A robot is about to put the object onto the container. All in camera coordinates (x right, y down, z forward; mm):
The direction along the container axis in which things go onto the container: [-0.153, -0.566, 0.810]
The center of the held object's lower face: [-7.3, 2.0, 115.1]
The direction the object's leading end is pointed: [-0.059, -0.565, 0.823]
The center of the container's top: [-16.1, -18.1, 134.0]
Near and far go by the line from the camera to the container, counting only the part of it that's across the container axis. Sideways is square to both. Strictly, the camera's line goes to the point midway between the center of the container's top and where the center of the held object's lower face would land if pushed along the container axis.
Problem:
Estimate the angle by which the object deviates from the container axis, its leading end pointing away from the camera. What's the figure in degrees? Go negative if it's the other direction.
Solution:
0.9
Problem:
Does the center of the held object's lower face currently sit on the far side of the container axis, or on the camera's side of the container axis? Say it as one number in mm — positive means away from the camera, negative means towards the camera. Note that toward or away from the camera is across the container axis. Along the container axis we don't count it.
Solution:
6
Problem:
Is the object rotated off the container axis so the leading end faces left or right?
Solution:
Right
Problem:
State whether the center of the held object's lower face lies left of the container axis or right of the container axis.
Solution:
Right
